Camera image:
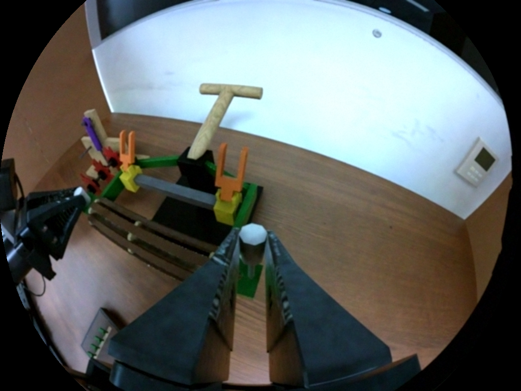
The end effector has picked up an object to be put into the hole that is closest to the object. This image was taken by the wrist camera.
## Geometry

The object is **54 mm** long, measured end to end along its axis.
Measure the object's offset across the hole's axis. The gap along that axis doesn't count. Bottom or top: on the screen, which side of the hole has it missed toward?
bottom
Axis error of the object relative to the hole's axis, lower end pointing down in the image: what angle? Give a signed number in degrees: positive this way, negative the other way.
+14
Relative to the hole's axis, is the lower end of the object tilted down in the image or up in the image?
Down
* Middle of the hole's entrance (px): (238, 275)
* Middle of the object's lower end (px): (250, 278)
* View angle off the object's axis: 26°
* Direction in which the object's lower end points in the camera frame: [-0.06, 0.79, 0.62]
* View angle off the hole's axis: 13°
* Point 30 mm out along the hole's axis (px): (236, 265)
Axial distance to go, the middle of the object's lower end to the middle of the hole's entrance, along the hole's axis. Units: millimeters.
Hard to tell from nearly end-on: roughly 0 to 5 mm. A side view would settle it.
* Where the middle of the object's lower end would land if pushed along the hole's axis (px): (250, 278)
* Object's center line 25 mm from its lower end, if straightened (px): (251, 270)
